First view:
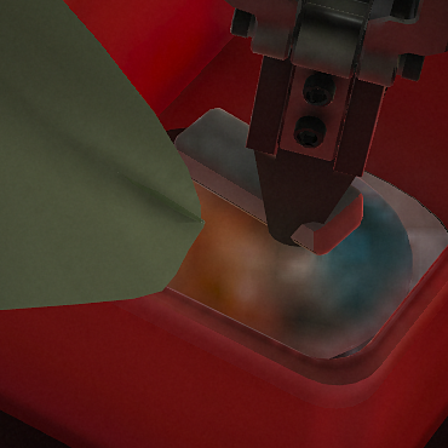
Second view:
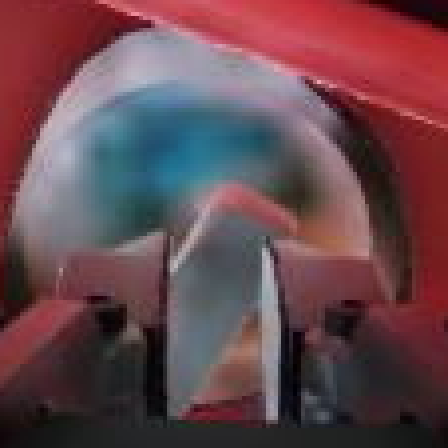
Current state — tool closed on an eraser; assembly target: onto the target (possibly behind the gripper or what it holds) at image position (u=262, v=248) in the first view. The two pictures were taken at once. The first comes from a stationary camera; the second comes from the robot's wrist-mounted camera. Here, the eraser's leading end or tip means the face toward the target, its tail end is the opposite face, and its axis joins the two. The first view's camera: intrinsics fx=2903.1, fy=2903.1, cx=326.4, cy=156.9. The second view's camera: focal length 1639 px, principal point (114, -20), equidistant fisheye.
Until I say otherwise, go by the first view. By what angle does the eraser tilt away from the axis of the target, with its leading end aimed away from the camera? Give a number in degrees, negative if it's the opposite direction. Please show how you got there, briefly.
If it were straight, the eraser would be seen about 44° from end-on
It's seen about 44° from end-on
Its tail end leans 44 - 44 = 0°
Answer: 0

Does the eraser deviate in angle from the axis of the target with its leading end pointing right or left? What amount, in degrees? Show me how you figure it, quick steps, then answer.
Leading end at (267, 198)
10 mm back along its center line: (267, 159)
If it were straight, that would be at (270, 159)
The difference has a component of 3.1 px left
At about 5.63 px/mm, that's 3.1 / 5.63 = 0.6 mm
Its tail end leans asin(0.6 / 10) = 3° that way, so its leading end points right
Answer: 3° right

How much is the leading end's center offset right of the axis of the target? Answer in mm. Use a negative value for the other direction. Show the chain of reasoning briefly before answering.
Leading end at (267, 198), target at (262, 248)
Gap along the axis ≈ 13.0 mm
Pushed straight on, it lands at (264, 247)
Its miss has a component of 2.0 px right
Scale that way ≈ 5.45 px/mm
Offset = 2.0 / 5.45 = 0.4 mm
Answer: 0.4

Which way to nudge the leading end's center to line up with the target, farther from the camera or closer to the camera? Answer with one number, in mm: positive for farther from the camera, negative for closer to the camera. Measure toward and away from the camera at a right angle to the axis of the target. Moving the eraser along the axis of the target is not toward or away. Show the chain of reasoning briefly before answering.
The first view: leading end at (267, 198), target at (262, 248)
The second view: leading end at (202, 290), target at (205, 257)
Let g be the gap along the axis, d the offset away from the first view's camera, and s the offset to the right in the first view
s ≈ 0.4 mm
In the first view it looks 9.0 mm out along the axis: 0.68 g + 0.74 d = 9.0
In the second view it looks -0.3 mm across the axis (right is positive): -0.98 d - 0.18 s = -0.3
Solving: g = 13.0 mm, d = 0.2 mm
Answer: -0.2
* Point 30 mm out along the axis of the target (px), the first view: (270, 132)
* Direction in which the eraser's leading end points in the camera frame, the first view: [-0.01, 0.71, 0.70]
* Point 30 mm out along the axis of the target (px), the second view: (202, 343)
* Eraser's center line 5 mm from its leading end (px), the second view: (201, 306)
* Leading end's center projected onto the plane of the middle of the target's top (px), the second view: (203, 255)

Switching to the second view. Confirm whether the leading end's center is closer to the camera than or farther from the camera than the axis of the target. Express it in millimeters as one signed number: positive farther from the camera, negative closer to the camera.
-0.3

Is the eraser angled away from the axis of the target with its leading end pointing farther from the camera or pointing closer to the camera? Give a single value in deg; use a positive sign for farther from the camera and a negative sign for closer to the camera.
-3

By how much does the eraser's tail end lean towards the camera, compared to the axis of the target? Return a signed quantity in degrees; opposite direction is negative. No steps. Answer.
-3
